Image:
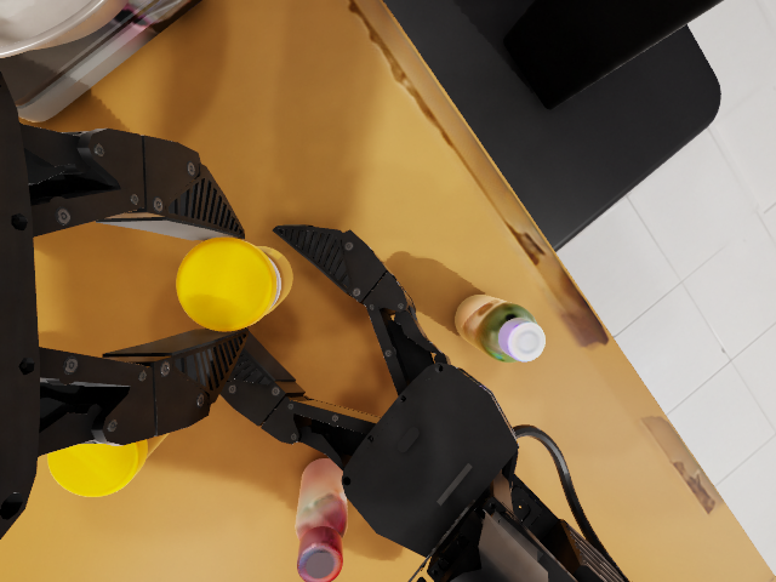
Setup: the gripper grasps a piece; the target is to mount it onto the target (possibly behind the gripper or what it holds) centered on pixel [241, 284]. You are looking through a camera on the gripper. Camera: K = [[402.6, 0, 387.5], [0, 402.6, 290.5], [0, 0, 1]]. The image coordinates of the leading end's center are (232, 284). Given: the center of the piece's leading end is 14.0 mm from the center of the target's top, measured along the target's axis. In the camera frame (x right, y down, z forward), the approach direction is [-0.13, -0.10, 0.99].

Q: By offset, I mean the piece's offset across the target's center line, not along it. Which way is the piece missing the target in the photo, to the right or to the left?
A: It's missing it to the left.

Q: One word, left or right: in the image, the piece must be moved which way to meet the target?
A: right

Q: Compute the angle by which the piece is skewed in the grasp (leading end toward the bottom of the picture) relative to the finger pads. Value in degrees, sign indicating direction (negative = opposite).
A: 1

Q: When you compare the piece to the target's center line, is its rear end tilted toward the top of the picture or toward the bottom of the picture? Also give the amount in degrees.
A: Up, 5 degrees

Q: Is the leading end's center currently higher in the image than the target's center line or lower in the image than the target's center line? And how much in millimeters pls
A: Higher, 2 mm

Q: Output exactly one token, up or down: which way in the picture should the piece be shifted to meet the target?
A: down
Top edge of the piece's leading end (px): (231, 239)
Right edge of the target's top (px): (279, 284)
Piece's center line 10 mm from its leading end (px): (225, 284)
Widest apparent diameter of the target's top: 76 px
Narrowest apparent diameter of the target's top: 72 px
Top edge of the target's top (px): (240, 248)
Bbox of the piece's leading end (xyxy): [185, 239, 277, 329]
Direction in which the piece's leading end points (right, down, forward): [-0.06, -0.02, 1.00]
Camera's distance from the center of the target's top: 22.9 cm
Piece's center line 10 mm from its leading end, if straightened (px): (226, 286)
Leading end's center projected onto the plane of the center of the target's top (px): (238, 281)
